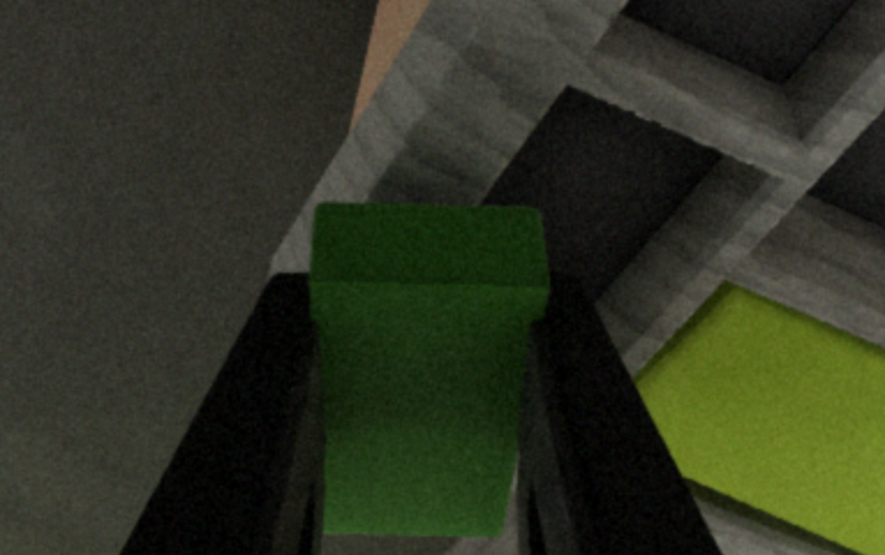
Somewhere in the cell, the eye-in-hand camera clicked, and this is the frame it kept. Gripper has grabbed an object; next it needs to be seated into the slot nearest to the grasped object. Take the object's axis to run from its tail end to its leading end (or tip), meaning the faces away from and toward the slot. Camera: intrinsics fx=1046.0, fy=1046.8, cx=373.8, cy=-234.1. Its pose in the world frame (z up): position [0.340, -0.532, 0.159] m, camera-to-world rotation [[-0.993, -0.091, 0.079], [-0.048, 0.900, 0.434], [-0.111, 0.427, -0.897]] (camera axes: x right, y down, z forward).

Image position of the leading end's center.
(416,342)

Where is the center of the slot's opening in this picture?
(550,283)

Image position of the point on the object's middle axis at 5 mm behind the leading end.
(417,397)

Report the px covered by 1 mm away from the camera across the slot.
6.9

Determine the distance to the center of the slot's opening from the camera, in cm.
11.8 cm

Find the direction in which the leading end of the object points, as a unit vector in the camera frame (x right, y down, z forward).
[0.01, -0.53, 0.85]

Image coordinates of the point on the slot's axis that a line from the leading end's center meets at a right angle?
(553,355)

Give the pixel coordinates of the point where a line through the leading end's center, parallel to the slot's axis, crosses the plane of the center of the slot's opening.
(421,272)

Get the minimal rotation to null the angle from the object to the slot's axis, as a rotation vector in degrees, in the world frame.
[6, 6, 0]

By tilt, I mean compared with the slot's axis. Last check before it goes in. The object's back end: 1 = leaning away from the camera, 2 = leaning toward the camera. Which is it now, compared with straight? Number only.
1

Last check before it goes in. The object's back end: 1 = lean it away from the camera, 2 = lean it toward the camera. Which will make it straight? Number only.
2

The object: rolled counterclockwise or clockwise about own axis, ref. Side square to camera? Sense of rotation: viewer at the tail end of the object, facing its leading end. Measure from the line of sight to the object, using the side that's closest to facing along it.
clockwise

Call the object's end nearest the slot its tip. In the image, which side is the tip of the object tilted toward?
Left

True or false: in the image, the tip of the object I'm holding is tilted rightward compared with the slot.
False

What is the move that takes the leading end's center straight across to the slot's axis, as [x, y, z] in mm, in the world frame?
[-12.9, -0.8, 0.0]

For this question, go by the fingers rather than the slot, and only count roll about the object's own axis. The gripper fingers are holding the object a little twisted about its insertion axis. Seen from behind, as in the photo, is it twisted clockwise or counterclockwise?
Clockwise

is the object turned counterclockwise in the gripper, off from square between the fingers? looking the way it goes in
no

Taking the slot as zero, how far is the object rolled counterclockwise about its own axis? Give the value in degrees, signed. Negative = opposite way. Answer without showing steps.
+23

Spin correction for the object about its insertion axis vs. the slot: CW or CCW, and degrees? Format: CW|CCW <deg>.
CW 23

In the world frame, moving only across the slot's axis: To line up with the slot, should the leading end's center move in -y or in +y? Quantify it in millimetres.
-y, 1 mm
